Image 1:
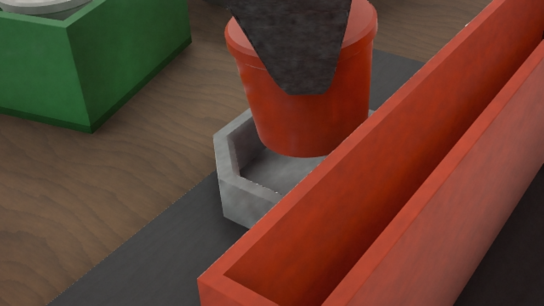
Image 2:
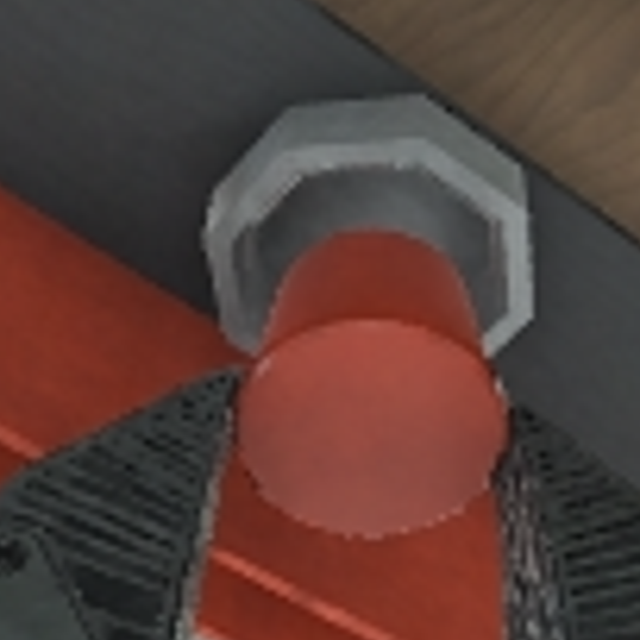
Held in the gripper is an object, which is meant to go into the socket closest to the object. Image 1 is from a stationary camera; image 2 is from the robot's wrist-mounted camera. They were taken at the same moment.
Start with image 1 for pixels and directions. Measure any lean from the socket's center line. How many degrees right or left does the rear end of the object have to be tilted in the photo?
5° right.

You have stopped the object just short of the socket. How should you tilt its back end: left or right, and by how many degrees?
Right, 5°

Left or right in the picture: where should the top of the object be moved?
Right

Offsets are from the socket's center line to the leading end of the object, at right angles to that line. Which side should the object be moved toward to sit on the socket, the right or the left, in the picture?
left

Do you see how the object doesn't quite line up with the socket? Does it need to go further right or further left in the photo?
It needs to go further left.
